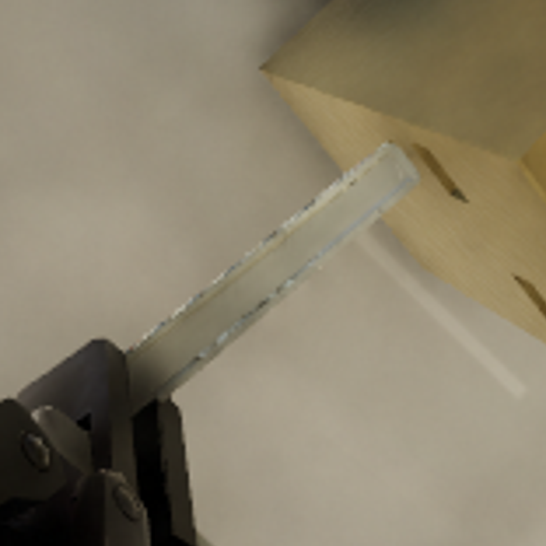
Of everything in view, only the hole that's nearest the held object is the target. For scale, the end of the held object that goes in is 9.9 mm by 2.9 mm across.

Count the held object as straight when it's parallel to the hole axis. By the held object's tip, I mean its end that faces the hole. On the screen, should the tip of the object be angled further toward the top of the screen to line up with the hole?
Yes
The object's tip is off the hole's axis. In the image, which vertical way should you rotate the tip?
Up
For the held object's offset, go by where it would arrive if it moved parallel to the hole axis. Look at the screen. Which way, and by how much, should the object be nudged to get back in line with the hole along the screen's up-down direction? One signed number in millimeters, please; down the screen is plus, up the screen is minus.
+5.8 mm
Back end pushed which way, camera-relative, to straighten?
Toward the camera.
